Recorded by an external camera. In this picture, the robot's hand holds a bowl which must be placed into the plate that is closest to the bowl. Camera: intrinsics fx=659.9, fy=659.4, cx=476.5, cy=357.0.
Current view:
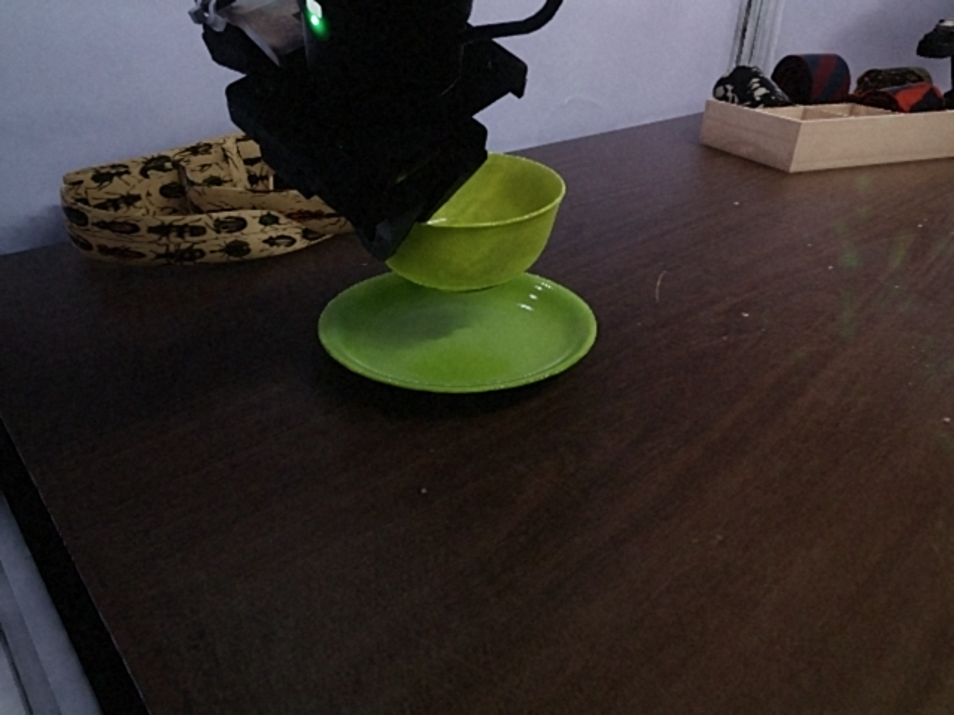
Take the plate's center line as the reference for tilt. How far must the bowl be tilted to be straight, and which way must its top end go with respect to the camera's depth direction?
4.7 degrees, top end away from the camera
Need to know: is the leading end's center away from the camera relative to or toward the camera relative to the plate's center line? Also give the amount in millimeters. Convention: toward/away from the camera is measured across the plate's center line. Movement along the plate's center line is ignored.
away, 24 mm
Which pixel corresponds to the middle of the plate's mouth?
(458, 316)
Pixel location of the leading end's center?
(460, 269)
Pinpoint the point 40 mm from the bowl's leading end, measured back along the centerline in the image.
(459, 202)
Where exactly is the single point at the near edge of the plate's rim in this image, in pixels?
(457, 385)
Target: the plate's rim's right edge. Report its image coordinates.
(586, 316)
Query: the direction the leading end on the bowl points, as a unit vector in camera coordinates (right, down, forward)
[0.00, 0.82, 0.57]
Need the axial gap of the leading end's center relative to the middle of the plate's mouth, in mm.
18 mm
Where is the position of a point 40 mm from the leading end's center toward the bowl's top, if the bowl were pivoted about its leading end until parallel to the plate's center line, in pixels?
(460, 200)
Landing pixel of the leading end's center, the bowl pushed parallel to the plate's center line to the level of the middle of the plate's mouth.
(460, 297)
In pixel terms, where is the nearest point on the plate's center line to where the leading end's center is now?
(458, 286)
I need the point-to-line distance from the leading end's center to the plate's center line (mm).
24 mm
